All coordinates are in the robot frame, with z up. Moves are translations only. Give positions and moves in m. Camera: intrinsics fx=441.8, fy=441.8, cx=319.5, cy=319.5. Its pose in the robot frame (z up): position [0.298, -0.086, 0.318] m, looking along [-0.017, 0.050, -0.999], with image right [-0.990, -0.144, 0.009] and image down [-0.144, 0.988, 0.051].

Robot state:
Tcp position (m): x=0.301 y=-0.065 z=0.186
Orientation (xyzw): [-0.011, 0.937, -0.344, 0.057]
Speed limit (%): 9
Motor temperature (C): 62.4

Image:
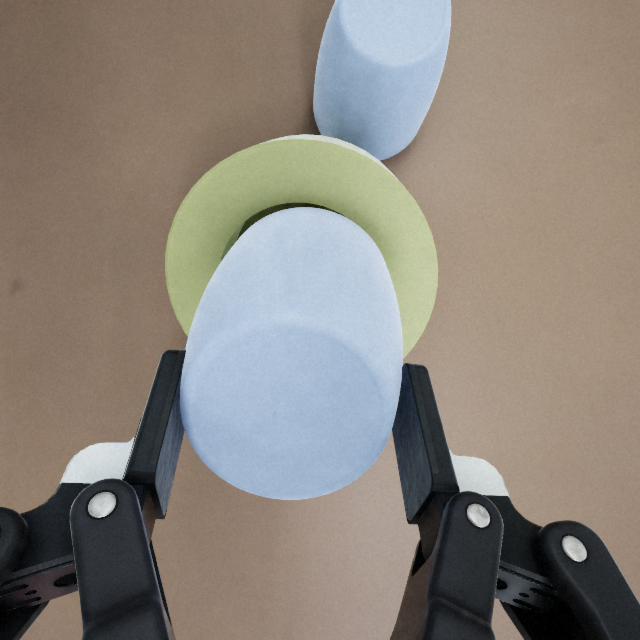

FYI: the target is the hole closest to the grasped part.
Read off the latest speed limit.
9%
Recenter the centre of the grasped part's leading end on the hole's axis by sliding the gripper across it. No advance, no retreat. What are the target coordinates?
x=0.304 y=-0.065 z=0.186
